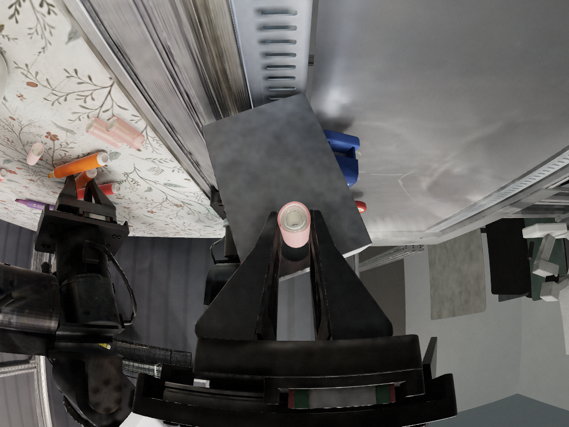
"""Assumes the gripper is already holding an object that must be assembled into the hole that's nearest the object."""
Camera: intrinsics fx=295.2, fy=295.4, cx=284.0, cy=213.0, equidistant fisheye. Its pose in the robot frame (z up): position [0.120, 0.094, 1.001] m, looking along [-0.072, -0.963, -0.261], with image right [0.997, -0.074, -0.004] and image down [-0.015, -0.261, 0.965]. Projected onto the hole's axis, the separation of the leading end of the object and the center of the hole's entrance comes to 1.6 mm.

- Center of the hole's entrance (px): (294, 244)
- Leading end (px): (296, 234)
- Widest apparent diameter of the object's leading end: 27 px
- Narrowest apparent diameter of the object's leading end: 26 px
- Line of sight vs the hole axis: 9.1°
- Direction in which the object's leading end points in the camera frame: [0.06, 0.28, 0.96]
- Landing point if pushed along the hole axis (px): (296, 235)
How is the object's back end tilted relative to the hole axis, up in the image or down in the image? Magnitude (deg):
Up, 1.4°
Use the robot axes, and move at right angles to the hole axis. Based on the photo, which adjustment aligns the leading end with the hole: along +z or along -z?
+z
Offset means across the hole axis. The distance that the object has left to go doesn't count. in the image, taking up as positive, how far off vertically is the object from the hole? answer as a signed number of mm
+6 mm
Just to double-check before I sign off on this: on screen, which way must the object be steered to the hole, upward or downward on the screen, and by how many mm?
Downward, 6 mm
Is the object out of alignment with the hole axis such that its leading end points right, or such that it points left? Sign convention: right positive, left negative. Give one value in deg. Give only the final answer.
0.7
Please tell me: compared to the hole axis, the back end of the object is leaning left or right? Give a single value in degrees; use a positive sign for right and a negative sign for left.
-0.7
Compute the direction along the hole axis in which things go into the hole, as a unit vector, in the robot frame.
[-0.02, -1.00, 0.00]
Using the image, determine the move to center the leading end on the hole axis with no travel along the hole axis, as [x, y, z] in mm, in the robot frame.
[-0.7, 0.0, 5.6]
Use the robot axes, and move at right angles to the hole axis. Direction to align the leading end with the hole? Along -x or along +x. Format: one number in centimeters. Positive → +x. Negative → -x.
-0.1
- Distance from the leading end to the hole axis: 0.6 cm
